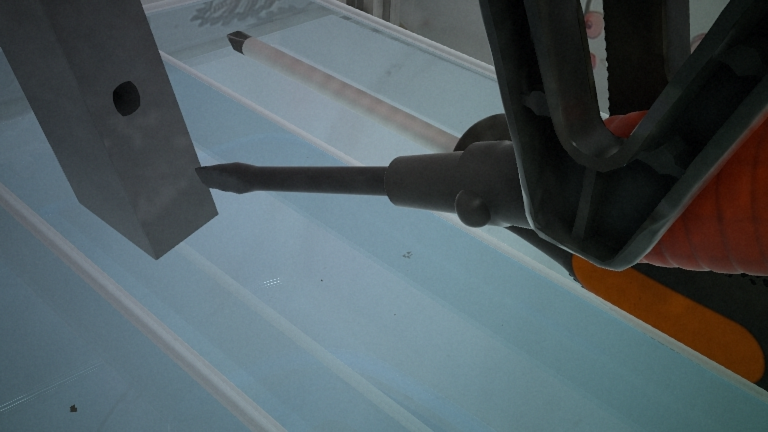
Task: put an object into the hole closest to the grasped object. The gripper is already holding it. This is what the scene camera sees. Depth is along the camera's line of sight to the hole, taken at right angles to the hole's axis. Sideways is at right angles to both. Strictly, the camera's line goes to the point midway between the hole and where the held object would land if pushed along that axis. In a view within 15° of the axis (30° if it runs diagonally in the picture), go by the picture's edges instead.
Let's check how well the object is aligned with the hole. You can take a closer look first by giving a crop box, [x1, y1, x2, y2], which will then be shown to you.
[50, 60, 330, 340]
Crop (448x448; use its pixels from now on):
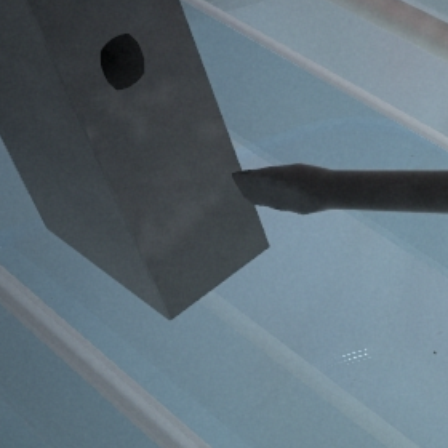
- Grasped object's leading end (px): x=240, y=187
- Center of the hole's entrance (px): x=122, y=62
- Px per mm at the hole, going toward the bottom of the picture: 8.5
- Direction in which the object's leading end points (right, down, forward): [-0.74, -0.04, 0.67]
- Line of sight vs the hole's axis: 39°
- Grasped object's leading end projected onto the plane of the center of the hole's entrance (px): x=143, y=125
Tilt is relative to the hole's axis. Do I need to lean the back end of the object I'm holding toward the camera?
No.
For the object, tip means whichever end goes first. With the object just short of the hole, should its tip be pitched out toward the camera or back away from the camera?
Out toward the camera
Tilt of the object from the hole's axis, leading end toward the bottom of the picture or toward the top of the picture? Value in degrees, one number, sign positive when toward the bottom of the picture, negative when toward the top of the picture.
18
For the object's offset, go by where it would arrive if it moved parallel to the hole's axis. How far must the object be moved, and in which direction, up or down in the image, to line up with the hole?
5.2 mm up
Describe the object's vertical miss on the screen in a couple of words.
Too far down
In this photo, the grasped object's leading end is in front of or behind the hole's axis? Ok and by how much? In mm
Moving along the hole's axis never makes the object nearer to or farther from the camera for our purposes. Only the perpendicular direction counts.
Behind, 7.7 mm
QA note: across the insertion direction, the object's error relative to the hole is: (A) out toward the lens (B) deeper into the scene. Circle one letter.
B
